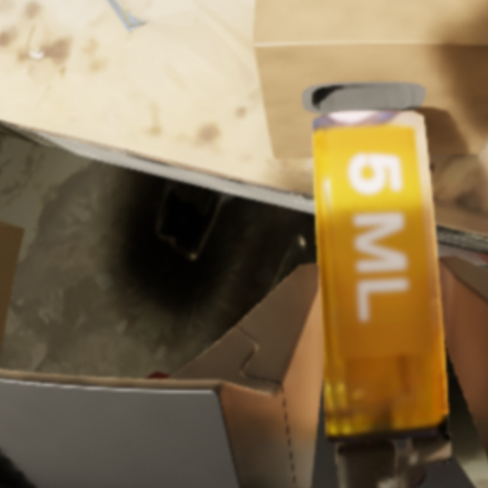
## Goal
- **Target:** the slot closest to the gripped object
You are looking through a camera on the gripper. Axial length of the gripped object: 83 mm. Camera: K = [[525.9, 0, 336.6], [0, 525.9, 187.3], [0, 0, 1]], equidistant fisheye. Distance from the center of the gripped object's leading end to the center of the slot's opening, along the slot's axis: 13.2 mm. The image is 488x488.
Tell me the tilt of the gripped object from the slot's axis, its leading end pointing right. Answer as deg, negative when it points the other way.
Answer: 0
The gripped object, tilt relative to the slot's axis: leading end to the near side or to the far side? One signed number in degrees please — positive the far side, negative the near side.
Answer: -8
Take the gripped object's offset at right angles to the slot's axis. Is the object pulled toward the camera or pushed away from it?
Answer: pulled
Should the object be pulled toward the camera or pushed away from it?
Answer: pushed
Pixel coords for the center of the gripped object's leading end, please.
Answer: (367, 119)
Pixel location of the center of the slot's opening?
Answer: (364, 98)
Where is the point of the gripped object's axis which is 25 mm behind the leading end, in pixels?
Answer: (375, 224)
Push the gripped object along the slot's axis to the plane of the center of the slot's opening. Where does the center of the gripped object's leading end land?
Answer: (363, 73)
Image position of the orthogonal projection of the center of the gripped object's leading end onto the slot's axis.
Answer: (367, 142)
